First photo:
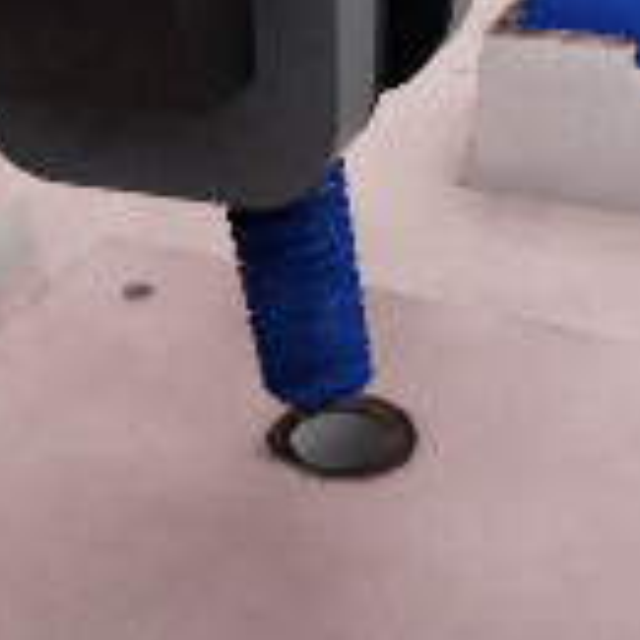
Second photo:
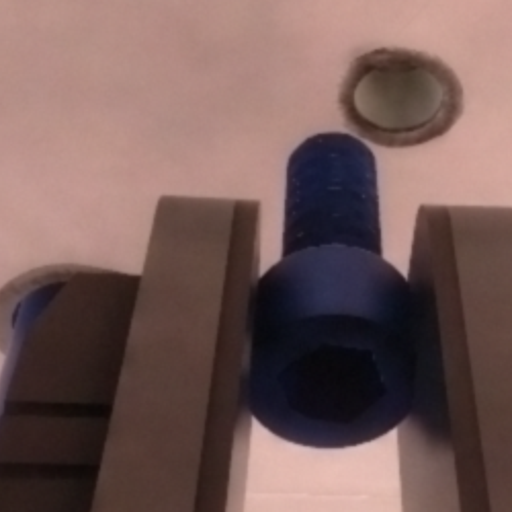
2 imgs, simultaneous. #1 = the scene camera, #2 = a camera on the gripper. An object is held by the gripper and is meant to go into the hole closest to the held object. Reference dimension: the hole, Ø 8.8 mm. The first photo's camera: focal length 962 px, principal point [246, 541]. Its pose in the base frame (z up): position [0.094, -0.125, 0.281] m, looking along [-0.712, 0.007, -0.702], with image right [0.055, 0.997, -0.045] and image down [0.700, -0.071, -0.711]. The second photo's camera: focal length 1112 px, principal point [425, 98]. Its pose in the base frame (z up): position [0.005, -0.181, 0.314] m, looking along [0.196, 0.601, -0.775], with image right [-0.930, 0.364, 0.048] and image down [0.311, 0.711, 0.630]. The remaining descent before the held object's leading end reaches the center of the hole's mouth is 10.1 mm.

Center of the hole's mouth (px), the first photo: [342, 436]
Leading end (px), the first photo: [318, 380]
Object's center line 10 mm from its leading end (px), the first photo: [295, 252]
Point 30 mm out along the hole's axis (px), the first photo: [354, 63]
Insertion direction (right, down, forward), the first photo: [0.05, 0.71, 0.70]
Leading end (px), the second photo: [331, 167]
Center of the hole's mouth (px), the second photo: [398, 99]
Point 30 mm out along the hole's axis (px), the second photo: [409, 343]
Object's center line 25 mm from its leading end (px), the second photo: [332, 355]
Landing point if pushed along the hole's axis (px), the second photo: [333, 97]
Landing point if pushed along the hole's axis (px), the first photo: [317, 483]

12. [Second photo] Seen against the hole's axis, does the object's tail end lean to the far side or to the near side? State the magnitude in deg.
Near side, 10.1°

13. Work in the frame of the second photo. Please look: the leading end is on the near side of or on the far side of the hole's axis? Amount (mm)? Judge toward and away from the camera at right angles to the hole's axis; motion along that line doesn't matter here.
Near side, 0.3 mm

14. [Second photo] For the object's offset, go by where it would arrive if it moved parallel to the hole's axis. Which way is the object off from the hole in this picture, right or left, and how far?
Left, 6.4 mm

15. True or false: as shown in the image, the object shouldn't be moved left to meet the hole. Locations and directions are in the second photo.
True

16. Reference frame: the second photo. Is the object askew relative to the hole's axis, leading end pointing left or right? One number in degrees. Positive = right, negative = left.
-1.4

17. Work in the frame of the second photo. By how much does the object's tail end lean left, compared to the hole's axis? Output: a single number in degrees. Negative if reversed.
-1.4

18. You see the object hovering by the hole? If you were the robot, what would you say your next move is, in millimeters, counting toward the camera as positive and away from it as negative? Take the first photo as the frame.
-6.1 mm

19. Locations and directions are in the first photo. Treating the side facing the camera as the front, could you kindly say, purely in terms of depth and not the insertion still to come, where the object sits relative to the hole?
In front of it
